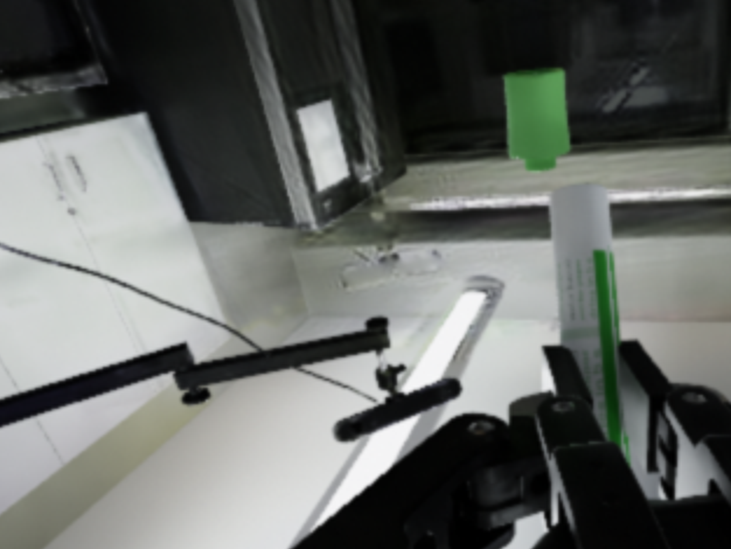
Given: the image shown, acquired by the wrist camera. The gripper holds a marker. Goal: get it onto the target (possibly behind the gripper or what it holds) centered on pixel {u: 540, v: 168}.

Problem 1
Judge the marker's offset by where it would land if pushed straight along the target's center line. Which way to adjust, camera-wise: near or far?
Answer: Far.
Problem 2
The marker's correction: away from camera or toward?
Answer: Away from the camera.
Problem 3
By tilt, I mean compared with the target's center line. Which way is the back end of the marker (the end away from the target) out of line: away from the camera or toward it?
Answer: Toward it
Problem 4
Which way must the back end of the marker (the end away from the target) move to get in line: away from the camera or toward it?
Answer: Away from the camera
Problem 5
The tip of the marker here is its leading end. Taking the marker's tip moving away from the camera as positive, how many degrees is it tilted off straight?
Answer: 33°
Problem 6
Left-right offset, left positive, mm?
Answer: -10.6 mm
